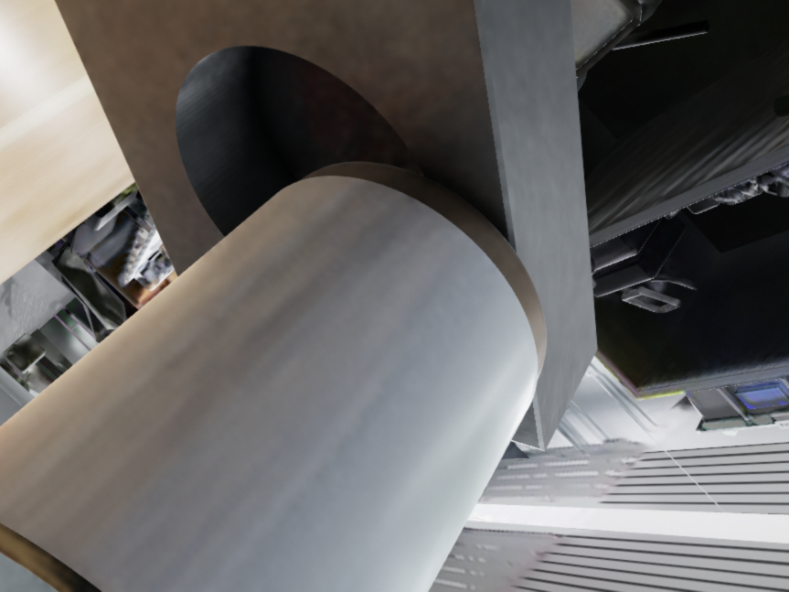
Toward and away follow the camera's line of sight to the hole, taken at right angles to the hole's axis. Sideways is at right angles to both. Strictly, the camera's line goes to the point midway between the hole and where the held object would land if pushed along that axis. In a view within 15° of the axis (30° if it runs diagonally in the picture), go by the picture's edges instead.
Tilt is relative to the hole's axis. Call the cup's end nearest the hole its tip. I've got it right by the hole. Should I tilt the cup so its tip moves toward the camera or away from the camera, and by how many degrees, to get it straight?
Tip toward the camera, 2°
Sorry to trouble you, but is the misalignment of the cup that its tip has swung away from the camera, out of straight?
Yes
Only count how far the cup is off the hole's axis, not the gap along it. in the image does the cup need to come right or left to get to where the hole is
left
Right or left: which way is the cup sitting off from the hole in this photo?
right
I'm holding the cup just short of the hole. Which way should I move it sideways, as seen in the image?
Left.
